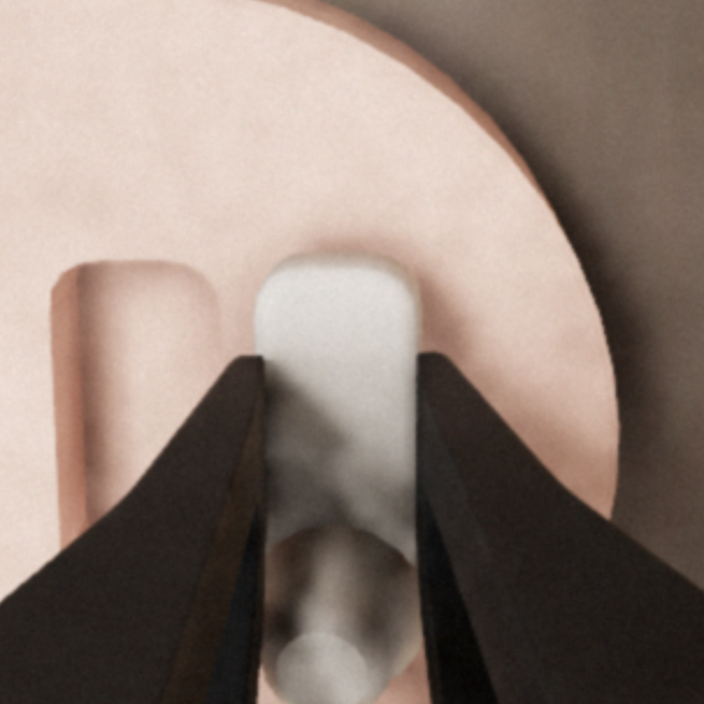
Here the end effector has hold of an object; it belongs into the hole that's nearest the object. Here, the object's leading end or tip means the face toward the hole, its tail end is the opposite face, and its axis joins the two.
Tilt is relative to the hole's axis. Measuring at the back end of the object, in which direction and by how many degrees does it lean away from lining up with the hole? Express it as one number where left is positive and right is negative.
+6°

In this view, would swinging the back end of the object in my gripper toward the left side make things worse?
Yes

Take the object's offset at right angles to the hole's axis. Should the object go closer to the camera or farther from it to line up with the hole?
Farther

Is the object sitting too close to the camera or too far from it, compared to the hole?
Too close

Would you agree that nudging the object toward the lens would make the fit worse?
Yes

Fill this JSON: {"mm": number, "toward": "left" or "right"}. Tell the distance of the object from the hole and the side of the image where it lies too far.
{"mm": 21.9, "toward": "right"}

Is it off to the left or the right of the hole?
right

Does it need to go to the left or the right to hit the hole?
left
